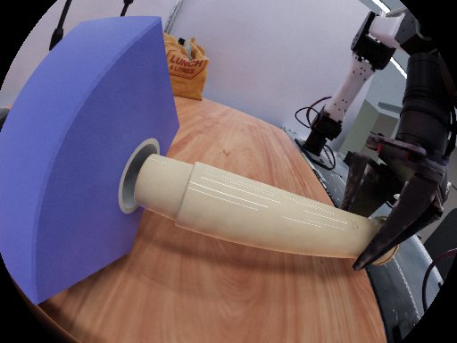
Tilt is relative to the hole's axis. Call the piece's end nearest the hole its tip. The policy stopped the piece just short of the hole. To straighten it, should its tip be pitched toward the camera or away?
Its tip should be pitched away from the camera.
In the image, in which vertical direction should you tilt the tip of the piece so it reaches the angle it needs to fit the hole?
Up
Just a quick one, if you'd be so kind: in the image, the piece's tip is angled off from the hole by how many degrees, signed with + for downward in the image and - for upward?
+3°
